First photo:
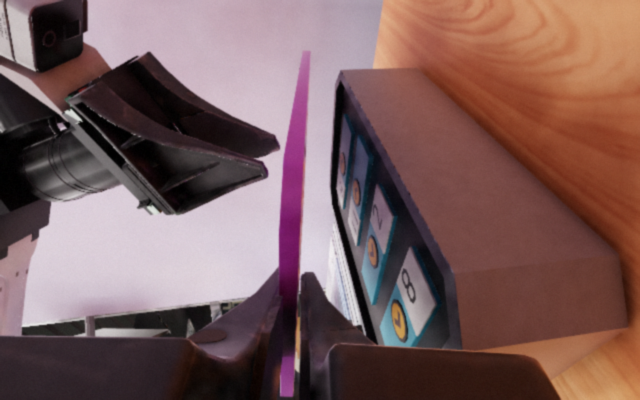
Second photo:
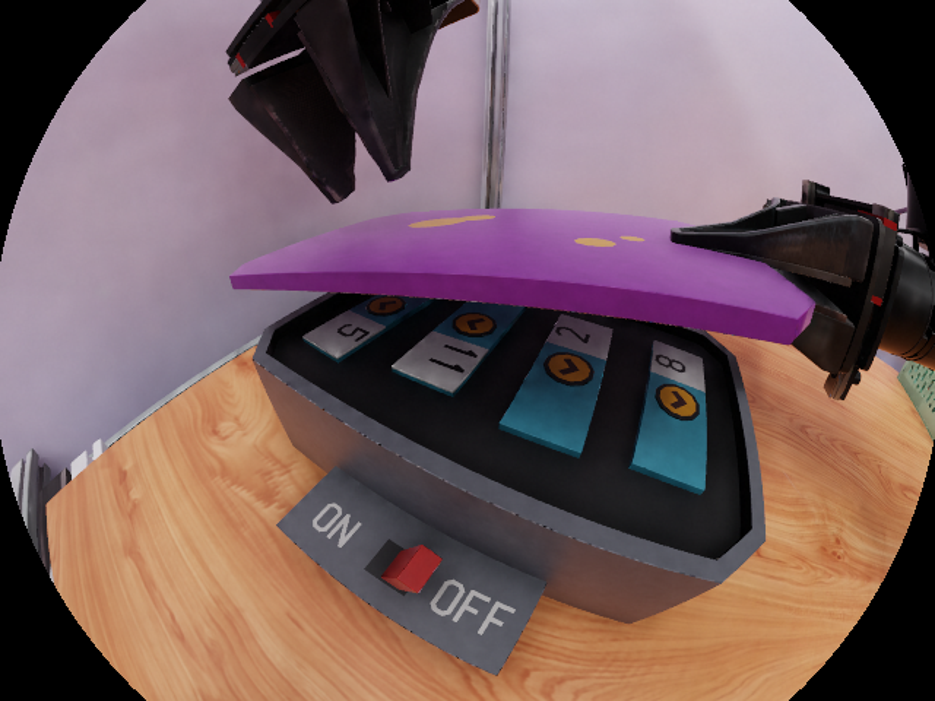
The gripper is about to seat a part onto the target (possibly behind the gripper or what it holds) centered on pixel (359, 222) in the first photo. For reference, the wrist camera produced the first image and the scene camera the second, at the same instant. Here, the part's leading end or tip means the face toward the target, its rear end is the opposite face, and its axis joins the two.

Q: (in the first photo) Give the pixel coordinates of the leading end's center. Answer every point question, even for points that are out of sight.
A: [303, 188]
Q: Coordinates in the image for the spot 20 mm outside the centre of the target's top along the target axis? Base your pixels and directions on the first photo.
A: [328, 225]
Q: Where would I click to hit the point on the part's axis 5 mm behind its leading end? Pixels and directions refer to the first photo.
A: [296, 187]
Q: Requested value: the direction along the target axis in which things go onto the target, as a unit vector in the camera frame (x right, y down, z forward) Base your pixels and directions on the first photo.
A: [0.99, -0.08, 0.13]
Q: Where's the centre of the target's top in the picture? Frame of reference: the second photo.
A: [517, 341]
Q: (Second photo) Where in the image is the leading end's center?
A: [494, 239]
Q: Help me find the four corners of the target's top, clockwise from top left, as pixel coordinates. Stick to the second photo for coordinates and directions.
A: [235, 346], [413, 249], [731, 340], [765, 593]
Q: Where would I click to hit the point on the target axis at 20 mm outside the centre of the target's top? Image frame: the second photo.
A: [524, 294]
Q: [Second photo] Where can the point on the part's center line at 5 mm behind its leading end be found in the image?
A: [493, 227]
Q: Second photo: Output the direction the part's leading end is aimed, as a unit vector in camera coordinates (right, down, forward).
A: [0.07, 0.86, 0.50]
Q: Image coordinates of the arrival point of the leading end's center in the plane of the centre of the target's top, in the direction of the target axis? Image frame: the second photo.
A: [489, 311]
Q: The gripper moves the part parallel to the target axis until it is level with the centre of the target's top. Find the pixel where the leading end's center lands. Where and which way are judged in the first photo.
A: [354, 184]
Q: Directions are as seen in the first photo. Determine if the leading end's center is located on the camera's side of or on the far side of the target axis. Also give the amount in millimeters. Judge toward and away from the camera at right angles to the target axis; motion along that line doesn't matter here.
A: far side, 4.0 mm
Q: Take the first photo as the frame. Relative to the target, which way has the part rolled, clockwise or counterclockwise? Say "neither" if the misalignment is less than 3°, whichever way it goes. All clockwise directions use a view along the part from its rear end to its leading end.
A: counterclockwise
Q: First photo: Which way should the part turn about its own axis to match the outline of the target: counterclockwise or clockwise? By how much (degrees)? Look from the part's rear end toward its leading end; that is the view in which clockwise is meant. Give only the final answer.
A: clockwise, 6.5°
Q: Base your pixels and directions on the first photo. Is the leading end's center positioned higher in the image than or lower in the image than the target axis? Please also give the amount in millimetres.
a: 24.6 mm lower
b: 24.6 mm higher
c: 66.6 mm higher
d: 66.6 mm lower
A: b
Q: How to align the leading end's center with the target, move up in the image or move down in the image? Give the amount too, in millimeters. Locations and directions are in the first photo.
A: down, 24.6 mm
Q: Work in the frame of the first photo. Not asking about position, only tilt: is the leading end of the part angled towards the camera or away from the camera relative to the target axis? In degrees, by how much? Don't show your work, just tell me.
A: towards, 4.2°
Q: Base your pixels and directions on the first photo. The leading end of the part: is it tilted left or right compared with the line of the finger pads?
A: right
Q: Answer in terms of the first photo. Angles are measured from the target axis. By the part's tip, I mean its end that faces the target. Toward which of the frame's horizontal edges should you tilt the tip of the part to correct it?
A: Toward the top edge
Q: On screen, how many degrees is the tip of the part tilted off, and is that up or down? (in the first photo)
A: 7.5°, down
